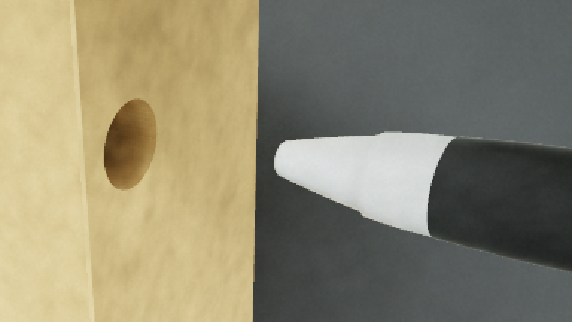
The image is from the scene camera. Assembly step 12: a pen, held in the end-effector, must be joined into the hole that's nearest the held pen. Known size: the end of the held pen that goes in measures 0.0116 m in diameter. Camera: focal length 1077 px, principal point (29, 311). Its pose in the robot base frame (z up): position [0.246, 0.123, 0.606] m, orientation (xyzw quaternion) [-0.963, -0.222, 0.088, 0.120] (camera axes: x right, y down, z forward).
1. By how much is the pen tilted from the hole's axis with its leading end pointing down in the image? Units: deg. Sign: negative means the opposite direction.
1
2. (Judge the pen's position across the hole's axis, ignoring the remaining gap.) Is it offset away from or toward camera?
Toward
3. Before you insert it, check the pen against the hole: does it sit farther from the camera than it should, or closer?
Closer
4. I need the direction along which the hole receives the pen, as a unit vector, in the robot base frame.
[-0.91, 0.00, -0.40]
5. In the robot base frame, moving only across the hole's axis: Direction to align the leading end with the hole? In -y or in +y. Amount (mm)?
+y, 2.0 mm
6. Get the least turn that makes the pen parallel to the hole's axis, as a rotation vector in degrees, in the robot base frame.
[1, -1, -1]
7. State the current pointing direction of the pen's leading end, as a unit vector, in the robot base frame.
[-0.92, -0.02, -0.39]
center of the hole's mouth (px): (131, 145)
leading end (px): (281, 157)
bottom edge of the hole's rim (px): (121, 190)
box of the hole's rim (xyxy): [103, 99, 157, 190]
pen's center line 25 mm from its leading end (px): (510, 199)
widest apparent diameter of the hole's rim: 93 px
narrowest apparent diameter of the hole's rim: 51 px
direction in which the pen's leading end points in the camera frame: [-0.78, -0.25, 0.58]
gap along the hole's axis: 26.0 mm
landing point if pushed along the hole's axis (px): (96, 121)
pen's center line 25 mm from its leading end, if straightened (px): (508, 203)
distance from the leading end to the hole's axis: 9.2 mm
